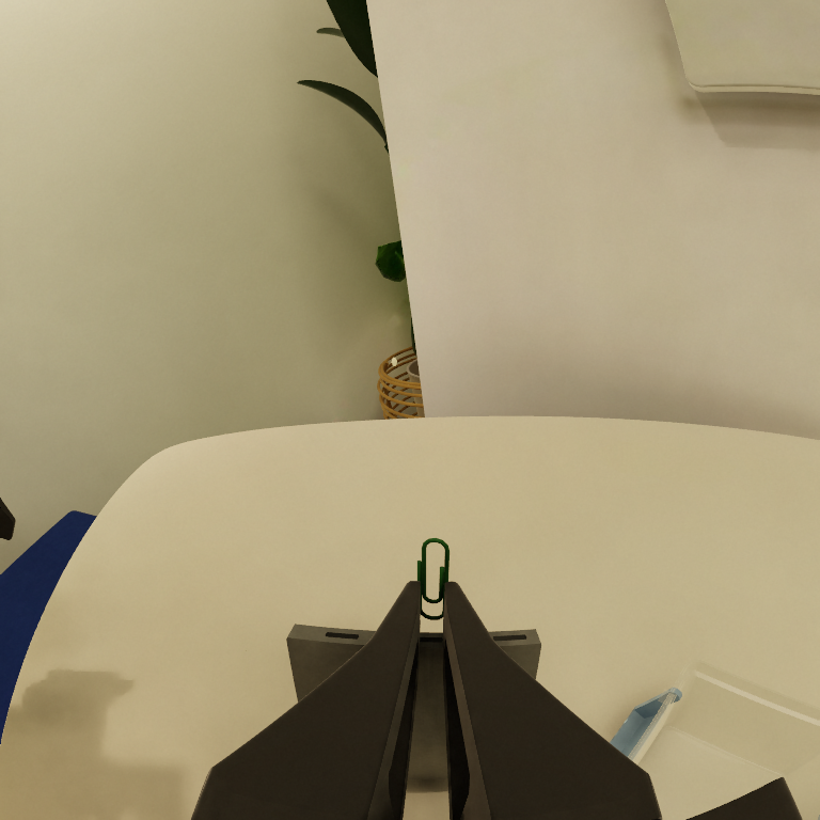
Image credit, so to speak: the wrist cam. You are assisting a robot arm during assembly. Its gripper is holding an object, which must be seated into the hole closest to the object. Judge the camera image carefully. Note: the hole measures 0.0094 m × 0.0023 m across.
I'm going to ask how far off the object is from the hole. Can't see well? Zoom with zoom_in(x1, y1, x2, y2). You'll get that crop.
zoom_in(340, 510, 500, 670)
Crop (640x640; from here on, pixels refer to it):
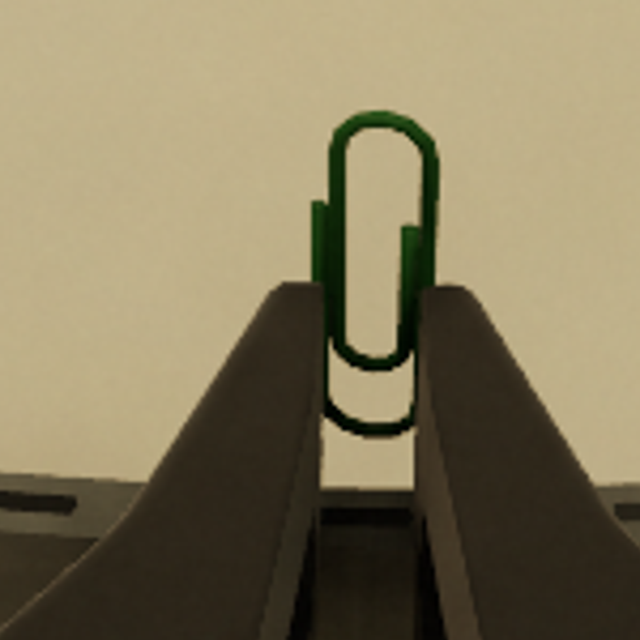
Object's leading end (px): [369, 436]
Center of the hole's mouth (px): [343, 516]
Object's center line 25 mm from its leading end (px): [374, 165]
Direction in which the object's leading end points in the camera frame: [0.02, 0.94, 0.33]
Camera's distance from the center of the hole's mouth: 11.7 cm
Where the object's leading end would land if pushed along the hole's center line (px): [369, 464]
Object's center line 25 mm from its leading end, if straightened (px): [372, 113]
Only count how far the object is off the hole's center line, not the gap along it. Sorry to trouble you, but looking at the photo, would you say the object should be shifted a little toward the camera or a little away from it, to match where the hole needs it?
toward
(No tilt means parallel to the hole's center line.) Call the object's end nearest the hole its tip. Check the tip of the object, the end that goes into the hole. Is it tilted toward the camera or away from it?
Away from it
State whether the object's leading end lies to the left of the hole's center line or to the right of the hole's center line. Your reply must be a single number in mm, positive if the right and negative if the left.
2
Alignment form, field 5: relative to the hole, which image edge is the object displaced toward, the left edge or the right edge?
Right edge
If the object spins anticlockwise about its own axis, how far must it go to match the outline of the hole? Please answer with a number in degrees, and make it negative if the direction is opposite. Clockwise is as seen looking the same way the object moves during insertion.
11
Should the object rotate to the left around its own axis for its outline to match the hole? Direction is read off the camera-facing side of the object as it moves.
No
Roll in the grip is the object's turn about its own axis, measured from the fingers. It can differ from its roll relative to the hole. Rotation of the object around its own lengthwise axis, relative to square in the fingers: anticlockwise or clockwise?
Clockwise
